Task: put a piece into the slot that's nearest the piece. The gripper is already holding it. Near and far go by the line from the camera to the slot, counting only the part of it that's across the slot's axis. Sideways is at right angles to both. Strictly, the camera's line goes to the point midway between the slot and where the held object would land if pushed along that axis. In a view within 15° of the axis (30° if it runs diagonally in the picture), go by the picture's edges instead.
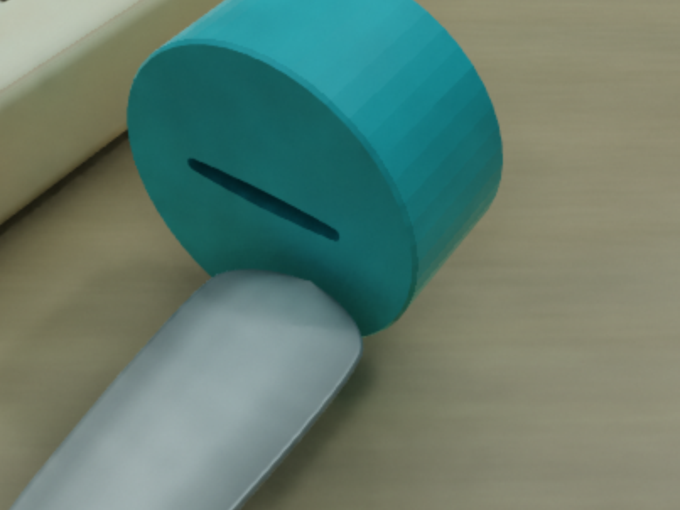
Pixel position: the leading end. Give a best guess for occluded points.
(312, 286)

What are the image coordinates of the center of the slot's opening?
(261, 198)

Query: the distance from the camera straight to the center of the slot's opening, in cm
14.7 cm

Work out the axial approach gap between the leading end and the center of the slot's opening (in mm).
2.0 mm

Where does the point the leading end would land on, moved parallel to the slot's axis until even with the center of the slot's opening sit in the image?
(321, 276)

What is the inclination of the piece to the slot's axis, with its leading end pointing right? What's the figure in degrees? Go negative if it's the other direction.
-2

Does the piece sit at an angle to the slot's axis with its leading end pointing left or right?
left

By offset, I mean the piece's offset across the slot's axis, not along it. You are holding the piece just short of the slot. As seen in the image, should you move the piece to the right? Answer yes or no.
No

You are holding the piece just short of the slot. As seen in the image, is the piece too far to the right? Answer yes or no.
Yes

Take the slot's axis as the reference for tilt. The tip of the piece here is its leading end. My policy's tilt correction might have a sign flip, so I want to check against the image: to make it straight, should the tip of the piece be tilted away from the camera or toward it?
The tip should be tilted away from the camera.

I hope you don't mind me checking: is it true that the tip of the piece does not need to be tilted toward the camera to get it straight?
Yes

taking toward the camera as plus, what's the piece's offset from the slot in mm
-2.5 mm
